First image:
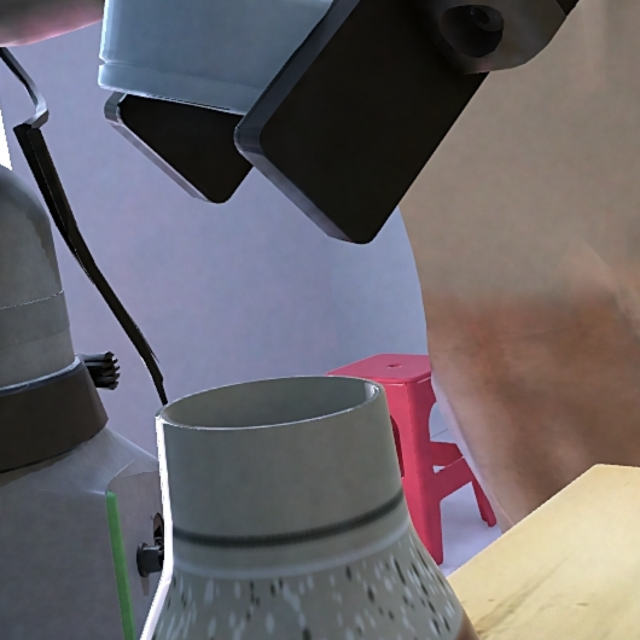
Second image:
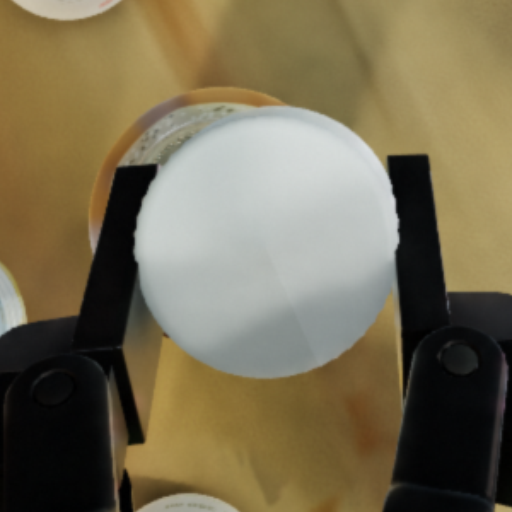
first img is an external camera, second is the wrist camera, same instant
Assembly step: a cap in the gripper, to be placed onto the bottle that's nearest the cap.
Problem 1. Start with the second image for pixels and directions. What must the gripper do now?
Swing the cap's tail end 6° right and 12° toward the top of the picture, pivoting on its lower end. Move the cap 11.5 mm left and 6.4 mm toward the top of the picture. Then slide it straight on.
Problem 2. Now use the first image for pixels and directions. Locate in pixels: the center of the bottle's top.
(272, 400)
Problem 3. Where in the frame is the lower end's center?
(243, 113)
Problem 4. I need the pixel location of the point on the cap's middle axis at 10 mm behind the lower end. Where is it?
(250, 40)
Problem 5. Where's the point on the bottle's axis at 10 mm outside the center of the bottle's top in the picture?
(263, 331)
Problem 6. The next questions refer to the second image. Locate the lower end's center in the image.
(276, 228)
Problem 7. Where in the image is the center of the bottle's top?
(213, 200)
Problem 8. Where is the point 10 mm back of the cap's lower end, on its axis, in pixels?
(270, 240)
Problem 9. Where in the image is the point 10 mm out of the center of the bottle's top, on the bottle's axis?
(211, 197)
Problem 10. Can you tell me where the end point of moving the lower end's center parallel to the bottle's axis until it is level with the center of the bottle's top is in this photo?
(272, 234)
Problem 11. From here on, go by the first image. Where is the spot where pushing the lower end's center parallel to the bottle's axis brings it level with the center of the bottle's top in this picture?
(278, 380)
